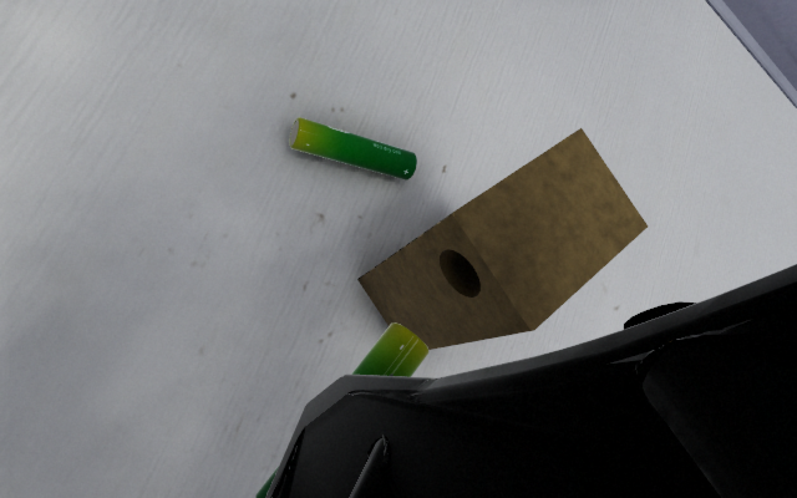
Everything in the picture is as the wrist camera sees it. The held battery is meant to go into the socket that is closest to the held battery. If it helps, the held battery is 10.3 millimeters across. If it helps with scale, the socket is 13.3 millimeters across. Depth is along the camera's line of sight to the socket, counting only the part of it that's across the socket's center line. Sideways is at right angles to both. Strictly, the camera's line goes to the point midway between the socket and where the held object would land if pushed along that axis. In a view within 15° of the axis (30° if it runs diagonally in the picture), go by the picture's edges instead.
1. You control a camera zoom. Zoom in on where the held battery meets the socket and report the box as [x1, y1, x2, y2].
[360, 180, 570, 390]
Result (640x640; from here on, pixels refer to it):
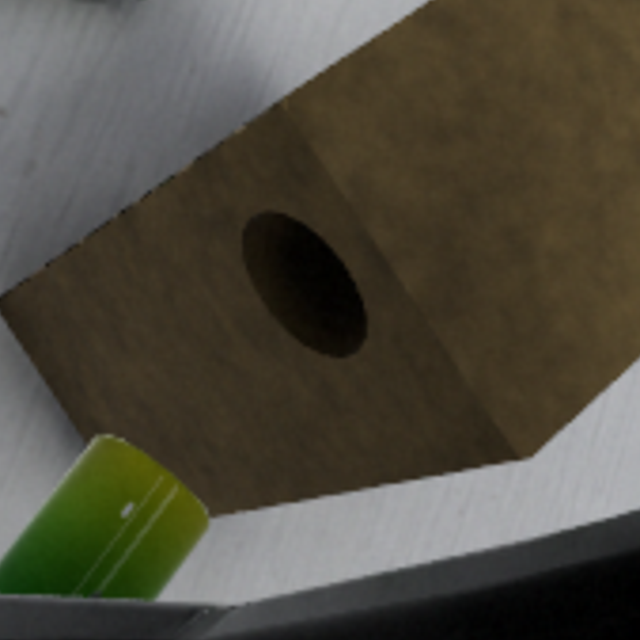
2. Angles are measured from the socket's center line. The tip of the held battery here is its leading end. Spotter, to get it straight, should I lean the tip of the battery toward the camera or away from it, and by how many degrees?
Away from the camera, 11.1°
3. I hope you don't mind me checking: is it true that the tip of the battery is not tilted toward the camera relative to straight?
No
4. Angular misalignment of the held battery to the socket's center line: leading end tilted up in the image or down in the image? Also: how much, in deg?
up, 14.5°
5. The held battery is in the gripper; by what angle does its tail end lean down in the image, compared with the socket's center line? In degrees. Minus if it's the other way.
14.5
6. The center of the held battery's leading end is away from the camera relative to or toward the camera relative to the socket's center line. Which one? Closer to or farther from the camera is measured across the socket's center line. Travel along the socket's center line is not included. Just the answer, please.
toward
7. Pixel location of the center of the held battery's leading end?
(157, 475)
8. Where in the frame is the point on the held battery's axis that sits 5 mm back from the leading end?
(114, 531)
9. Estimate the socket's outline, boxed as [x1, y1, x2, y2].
[242, 211, 366, 357]
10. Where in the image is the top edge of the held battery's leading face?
(101, 429)
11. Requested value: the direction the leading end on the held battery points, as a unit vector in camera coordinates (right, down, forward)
[0.61, -0.73, 0.30]
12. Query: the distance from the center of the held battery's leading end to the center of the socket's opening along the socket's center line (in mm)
20 mm
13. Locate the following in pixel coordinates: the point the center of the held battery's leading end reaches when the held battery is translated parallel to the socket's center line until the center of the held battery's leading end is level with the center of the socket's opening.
(345, 328)
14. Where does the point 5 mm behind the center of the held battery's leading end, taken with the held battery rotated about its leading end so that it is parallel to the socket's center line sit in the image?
(105, 516)
